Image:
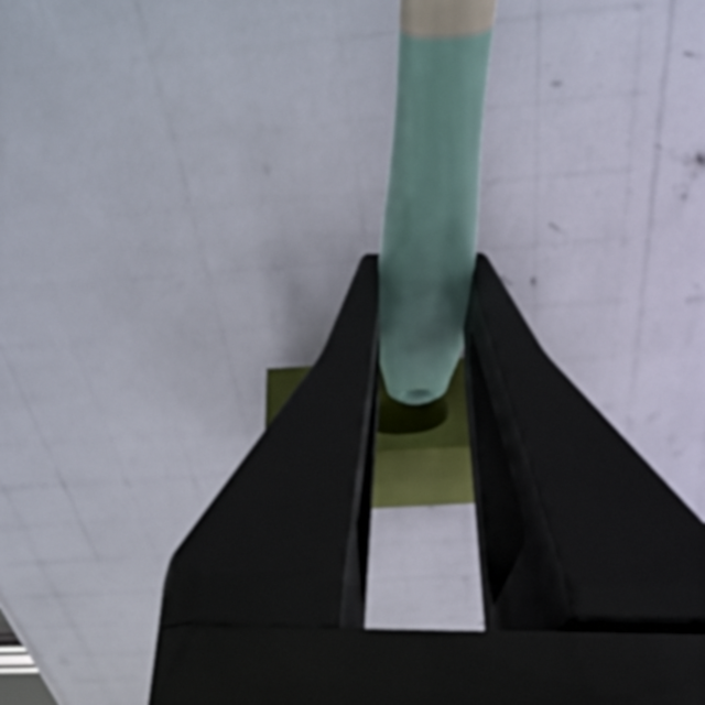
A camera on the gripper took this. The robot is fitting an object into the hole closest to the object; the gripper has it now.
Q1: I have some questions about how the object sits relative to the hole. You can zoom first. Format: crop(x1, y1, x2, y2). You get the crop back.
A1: crop(260, 190, 540, 470)
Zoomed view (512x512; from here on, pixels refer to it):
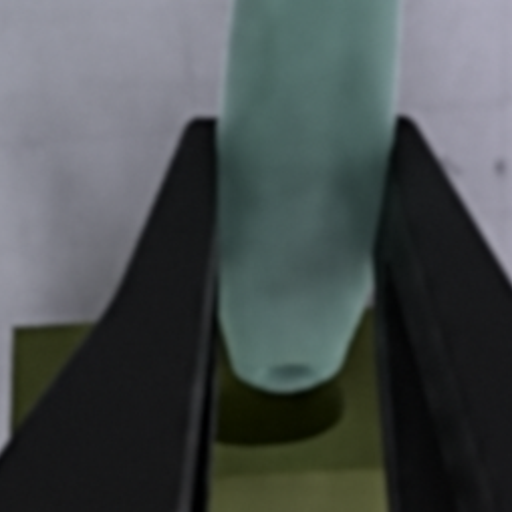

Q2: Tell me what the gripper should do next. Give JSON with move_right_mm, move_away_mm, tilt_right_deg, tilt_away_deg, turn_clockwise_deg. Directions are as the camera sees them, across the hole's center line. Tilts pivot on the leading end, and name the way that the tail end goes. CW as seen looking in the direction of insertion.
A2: {"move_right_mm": -2.9, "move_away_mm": -2.2, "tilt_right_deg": 0, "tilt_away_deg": 2, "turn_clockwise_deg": 0}
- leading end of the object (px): (284, 380)
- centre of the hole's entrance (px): (261, 405)
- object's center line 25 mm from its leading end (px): (292, 293)
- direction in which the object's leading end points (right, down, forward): [0.04, 0.48, 0.88]
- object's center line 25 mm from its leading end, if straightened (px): (291, 285)
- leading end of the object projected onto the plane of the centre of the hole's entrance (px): (283, 392)
